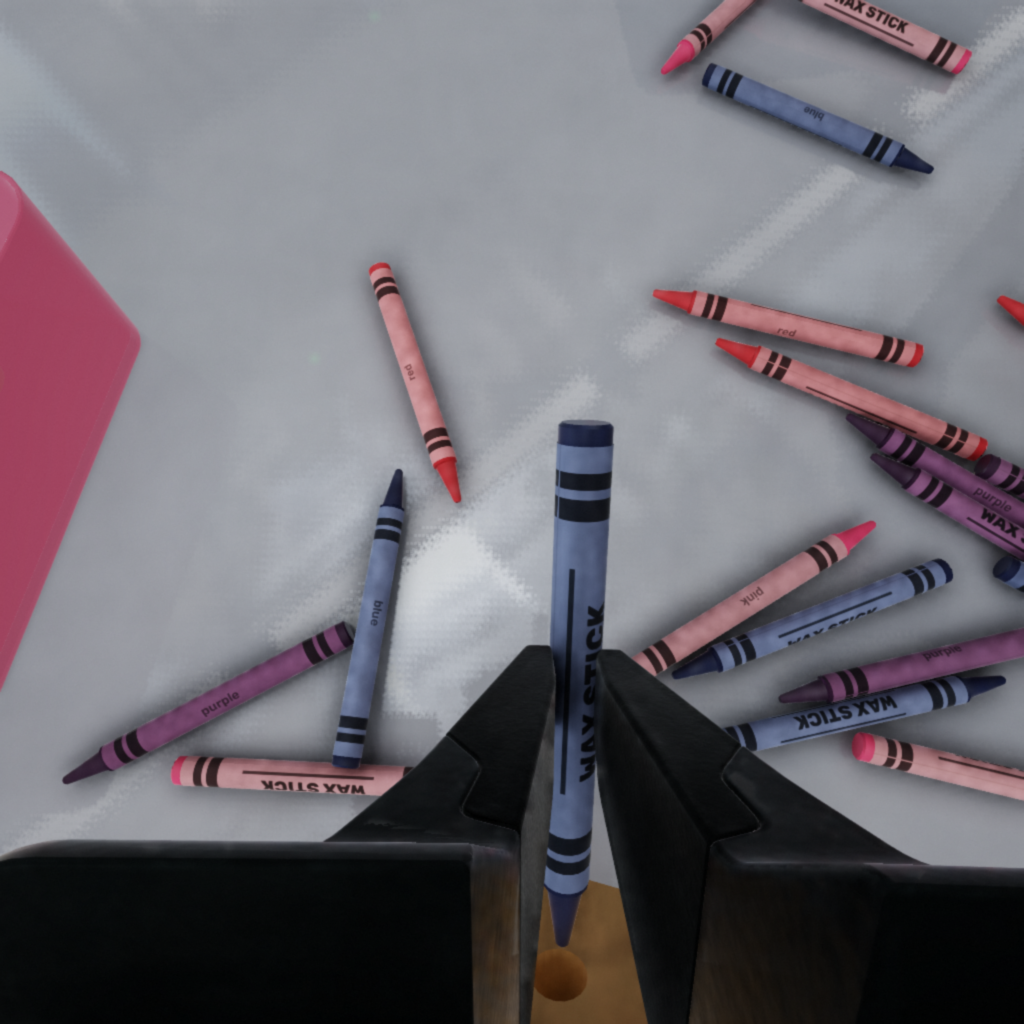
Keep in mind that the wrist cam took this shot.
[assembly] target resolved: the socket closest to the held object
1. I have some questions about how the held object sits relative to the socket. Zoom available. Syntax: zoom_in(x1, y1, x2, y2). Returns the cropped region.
zoom_in(390, 730, 680, 1020)
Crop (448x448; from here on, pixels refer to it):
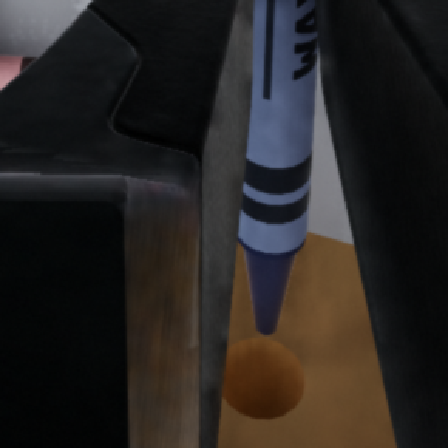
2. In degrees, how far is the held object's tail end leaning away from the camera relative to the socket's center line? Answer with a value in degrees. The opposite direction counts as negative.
0
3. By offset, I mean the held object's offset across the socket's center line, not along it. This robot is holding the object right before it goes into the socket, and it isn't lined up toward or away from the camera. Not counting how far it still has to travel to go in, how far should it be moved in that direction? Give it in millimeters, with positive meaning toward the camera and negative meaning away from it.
+2.4 mm
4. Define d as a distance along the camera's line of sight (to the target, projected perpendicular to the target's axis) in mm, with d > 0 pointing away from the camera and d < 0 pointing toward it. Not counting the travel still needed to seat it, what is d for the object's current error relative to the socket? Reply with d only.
2.4
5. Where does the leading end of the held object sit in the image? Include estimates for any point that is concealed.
[266, 329]
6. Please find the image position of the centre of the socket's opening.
[260, 377]
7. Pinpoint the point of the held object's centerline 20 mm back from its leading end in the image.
[272, 183]
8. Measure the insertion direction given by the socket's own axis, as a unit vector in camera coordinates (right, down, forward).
[-0.02, 0.97, 0.25]
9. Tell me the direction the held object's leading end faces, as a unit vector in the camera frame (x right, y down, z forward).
[-0.02, 0.97, 0.25]
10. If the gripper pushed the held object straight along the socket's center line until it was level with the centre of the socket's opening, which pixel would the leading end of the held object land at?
[264, 358]
